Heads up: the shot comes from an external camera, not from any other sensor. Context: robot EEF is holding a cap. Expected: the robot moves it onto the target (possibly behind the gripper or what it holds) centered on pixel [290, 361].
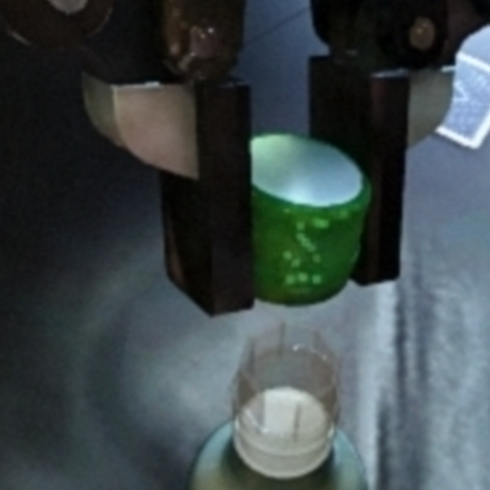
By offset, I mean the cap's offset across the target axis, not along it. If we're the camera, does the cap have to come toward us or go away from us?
toward us

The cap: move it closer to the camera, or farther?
Closer

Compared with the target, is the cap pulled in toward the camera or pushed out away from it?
Pushed out

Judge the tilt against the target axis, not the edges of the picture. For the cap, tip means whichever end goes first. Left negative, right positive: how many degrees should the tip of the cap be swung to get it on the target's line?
6°

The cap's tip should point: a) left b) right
b

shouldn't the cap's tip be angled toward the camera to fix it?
no

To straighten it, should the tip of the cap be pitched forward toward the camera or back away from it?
The tip should be pitched back away from the camera.

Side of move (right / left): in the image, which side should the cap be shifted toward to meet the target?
Right

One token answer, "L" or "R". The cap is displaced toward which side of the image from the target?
L

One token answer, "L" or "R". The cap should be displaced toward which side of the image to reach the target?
R
